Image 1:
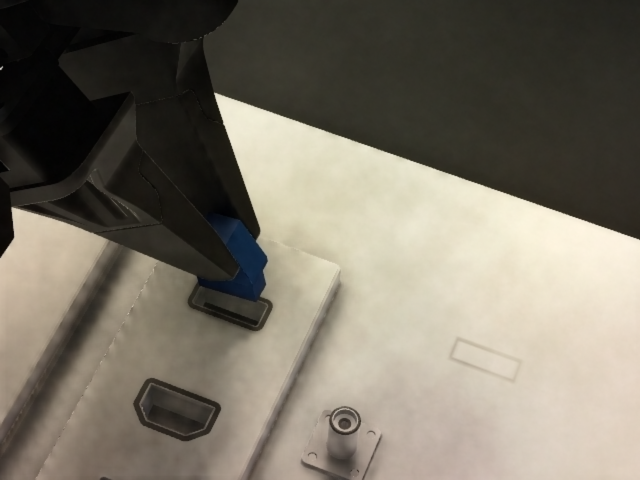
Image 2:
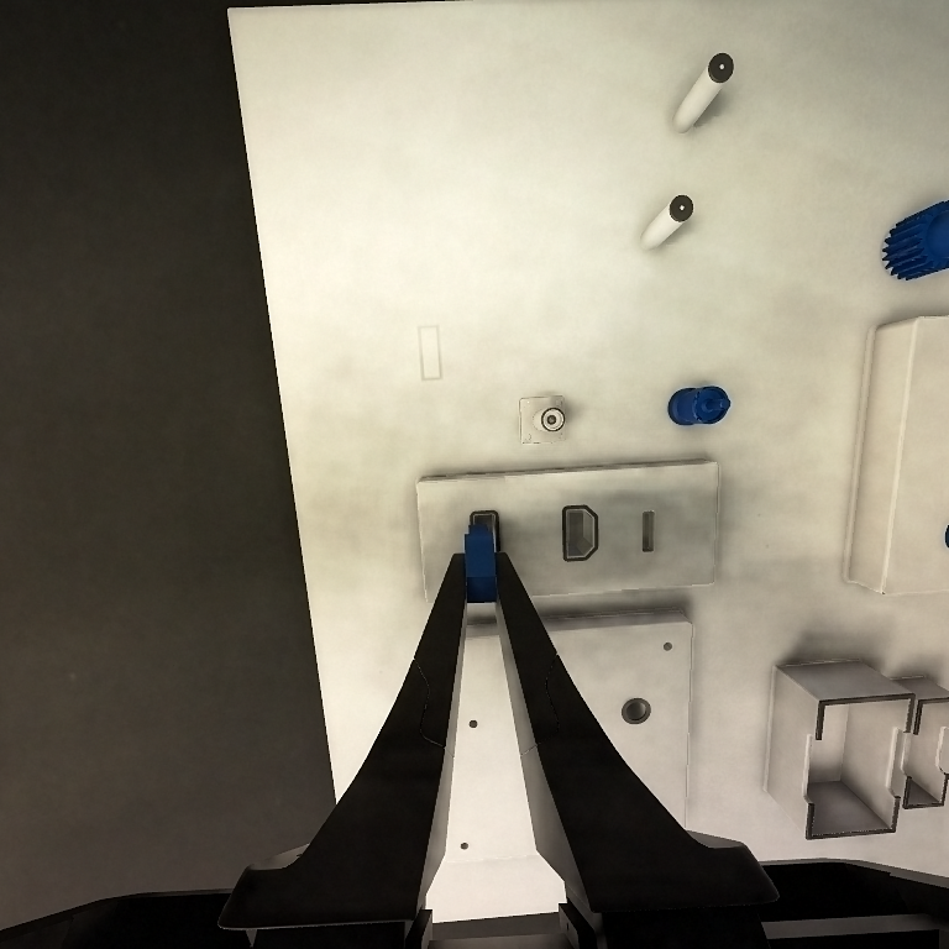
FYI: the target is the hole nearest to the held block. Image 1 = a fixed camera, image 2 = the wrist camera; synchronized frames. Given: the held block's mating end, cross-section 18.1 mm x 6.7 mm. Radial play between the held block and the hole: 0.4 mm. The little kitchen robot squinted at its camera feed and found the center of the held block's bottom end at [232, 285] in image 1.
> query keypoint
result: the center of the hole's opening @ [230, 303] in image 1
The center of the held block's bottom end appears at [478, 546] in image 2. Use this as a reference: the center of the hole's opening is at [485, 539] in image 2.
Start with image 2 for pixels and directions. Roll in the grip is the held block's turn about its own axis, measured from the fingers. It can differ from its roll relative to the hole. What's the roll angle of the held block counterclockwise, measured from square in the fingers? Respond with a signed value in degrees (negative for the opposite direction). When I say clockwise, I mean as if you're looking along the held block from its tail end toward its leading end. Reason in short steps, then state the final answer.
Across its leading end, its midline runs from [469, 546] to [487, 545]
Square in the fingers, that would run from [469, 546] to [487, 545]
So it's rolled about 0°
Answer: 0

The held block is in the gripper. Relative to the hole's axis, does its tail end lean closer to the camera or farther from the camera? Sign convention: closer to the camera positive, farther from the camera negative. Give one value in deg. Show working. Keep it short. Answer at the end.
If it were straight, the held block would be seen about 20° from end-on
It's seen about 31° from end-on
Its tail end leans 31 - 20 = 11° farther from the camera, so its leading end points closer to the camera
Answer: -11

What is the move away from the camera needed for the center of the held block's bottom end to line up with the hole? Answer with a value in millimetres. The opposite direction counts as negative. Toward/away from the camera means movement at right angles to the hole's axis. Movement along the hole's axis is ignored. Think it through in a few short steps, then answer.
Image 2: leading end at [478, 546], hole at [485, 539]
Image 1: leading end at [232, 285], hole at [230, 303]
Let g be the gap along the axis, d the offset away from image 2's camera, and s the offset to the right in image 2
s ≈ -3.1 mm
In image 2 it looks 1.9 mm out along the axis: 0.33 g + 0.94 d + 0.03 s = 1.9
In image 1 it looks 5.3 mm out along the axis: 0.52 g + 0.28 d - 0.81 s = 5.3
Solving: g = 5.2 mm, d = 0.3 mm
Answer: -0.3
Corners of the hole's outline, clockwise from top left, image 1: [204, 281], [267, 305], [256, 326], [193, 302]
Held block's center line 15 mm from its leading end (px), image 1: [223, 252]
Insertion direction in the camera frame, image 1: [-0.05, 0.56, 0.83]
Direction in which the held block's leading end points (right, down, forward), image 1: [0.12, 0.62, 0.78]
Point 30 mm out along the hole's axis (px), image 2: [491, 572]
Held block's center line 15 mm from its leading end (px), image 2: [479, 569]
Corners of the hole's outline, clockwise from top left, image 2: [474, 515], [494, 514], [496, 562], [477, 564]
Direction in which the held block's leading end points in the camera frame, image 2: [-0.03, -0.32, 0.95]
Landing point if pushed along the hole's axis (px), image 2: [477, 541]
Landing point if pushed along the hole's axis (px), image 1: [232, 294]
